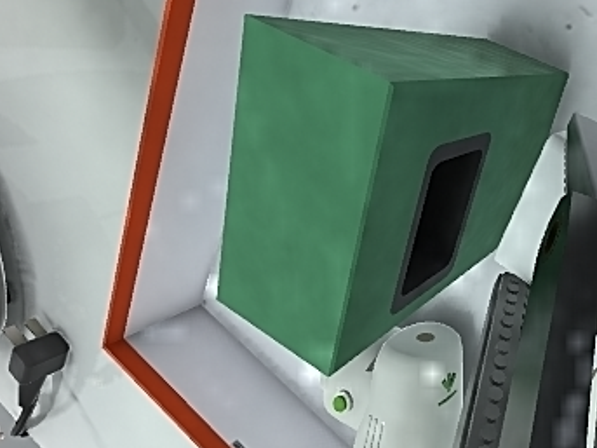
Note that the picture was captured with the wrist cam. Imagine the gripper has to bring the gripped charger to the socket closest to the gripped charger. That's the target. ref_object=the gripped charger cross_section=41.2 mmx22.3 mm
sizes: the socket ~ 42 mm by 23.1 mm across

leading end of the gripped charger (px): [536, 191]
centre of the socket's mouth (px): [443, 221]
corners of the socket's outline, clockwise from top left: [434, 163], [484, 147], [450, 264], [399, 299]
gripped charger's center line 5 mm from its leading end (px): [550, 200]
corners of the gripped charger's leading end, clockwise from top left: [548, 132], [579, 124], [526, 235], [489, 262]
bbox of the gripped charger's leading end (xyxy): [489, 124, 579, 262]
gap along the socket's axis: 19.8 mm
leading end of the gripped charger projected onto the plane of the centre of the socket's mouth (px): [478, 162]

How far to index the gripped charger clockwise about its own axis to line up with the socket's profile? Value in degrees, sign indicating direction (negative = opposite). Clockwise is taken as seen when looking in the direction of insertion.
-1.2

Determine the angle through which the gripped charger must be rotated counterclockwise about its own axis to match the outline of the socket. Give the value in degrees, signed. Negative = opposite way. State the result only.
1.2

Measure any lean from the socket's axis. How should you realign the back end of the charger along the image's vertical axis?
Tilt it up

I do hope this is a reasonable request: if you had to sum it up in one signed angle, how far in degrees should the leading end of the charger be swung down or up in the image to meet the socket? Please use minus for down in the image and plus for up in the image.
-5.6°

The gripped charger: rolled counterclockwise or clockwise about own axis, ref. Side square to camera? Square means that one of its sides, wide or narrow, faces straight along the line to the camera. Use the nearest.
counterclockwise
